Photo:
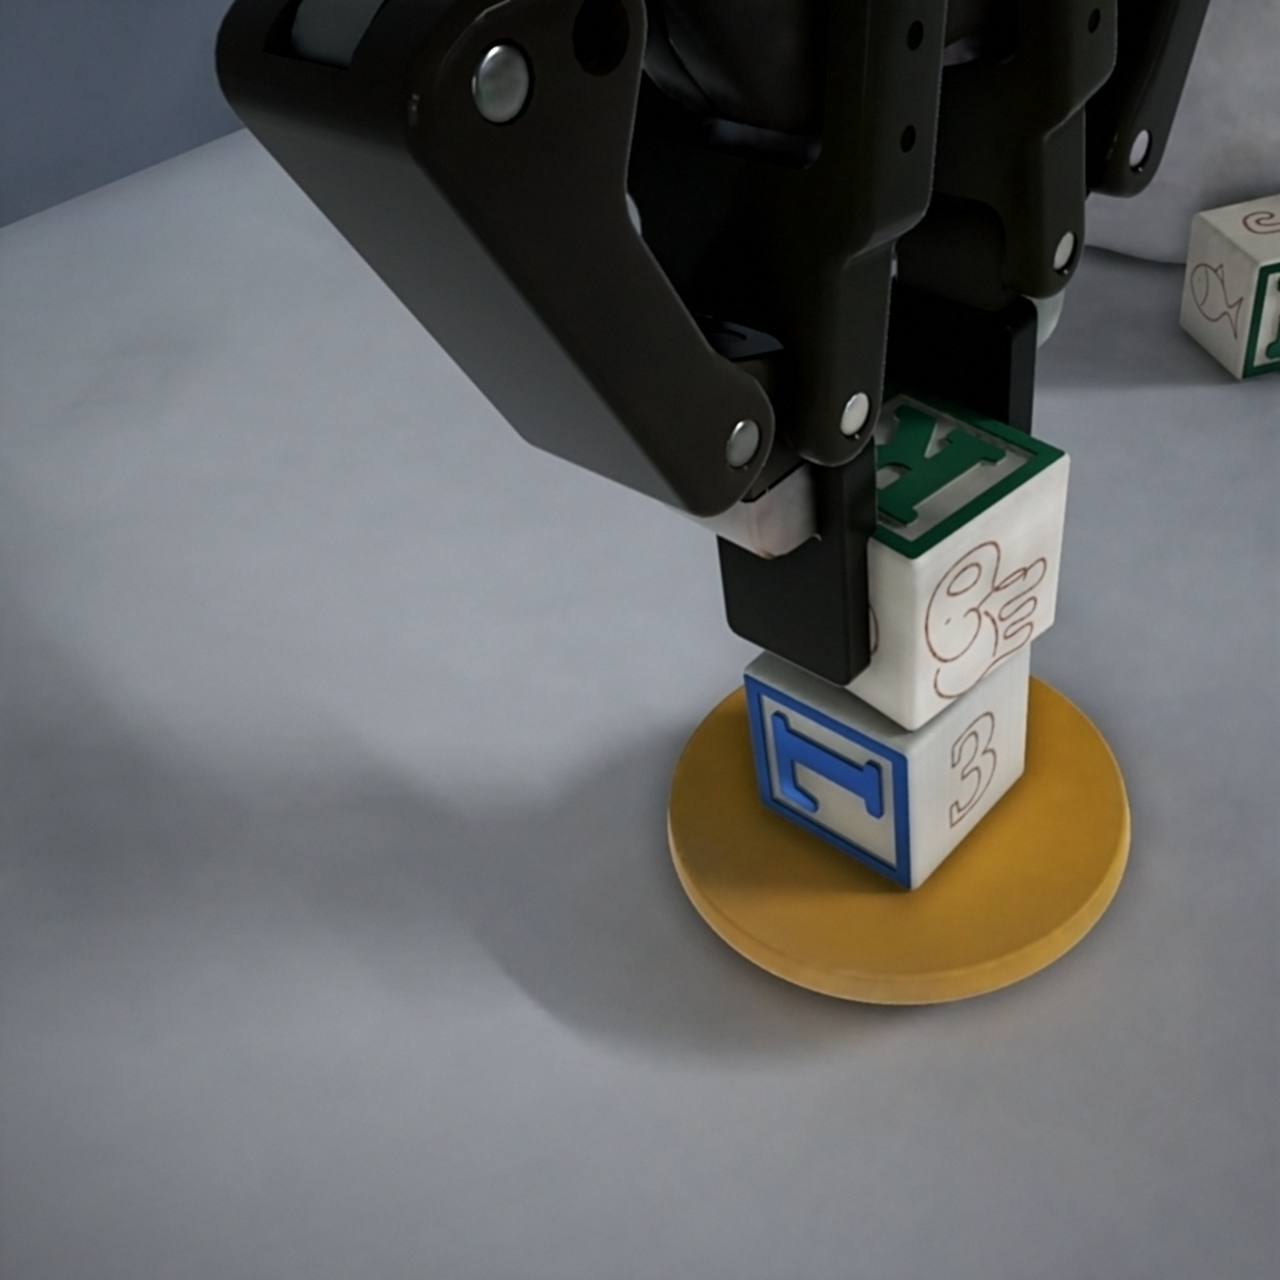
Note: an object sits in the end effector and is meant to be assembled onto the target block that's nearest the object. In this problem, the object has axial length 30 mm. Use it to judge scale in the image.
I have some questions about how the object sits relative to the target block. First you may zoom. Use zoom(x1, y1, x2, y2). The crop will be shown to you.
zoom(500, 310, 1130, 940)
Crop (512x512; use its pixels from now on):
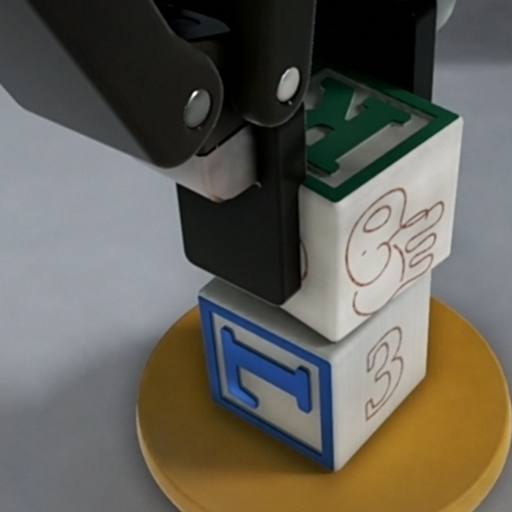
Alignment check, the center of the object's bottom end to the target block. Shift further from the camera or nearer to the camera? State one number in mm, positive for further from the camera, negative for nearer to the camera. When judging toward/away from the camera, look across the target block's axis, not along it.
-3.3
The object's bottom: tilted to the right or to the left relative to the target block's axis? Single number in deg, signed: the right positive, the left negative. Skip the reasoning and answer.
-1
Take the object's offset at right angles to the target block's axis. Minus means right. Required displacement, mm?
3.0 mm
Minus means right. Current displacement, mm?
-3.0 mm
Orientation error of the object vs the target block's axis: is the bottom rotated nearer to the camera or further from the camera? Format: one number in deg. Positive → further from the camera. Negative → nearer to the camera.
1
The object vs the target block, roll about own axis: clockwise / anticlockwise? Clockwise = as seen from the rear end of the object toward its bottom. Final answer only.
Clockwise
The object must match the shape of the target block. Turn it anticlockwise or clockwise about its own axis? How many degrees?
7 deg anticlockwise
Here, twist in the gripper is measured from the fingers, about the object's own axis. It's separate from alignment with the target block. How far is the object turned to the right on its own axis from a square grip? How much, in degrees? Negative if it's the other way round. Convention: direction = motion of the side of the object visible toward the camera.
-7
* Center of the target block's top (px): (312, 275)
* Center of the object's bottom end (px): (329, 260)
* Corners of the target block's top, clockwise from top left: (193, 291), (295, 202), (434, 260), (333, 363)
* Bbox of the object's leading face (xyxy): [210, 185, 452, 347]
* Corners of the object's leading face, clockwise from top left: (210, 263), (324, 185), (452, 256), (335, 347)
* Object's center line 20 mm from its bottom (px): (329, 172)
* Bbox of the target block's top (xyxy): [193, 202, 434, 363]
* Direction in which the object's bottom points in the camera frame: [0.13, 0.73, 0.67]
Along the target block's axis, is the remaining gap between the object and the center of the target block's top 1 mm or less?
Yes
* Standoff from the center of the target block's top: 0.6 mm
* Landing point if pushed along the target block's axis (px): (329, 262)
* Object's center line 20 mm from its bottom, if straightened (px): (326, 171)
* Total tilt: 2 deg
